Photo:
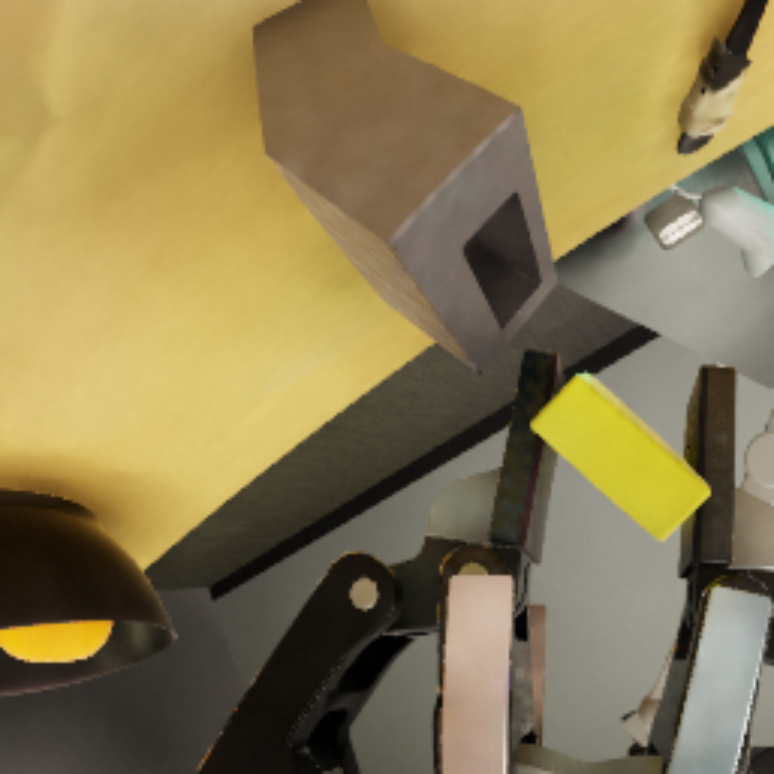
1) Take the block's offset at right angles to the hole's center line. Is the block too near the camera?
No

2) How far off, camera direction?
3.9 mm too far from the camera.

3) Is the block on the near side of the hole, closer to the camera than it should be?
No

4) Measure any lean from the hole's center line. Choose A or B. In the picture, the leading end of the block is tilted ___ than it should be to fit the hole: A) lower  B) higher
B

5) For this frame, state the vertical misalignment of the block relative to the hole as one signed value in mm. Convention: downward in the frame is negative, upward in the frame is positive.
-13.4 mm

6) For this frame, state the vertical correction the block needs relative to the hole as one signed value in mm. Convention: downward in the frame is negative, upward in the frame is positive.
+13.4 mm

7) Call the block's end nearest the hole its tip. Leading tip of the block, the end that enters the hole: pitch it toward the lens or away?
Away

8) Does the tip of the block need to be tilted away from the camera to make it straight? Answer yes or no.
yes
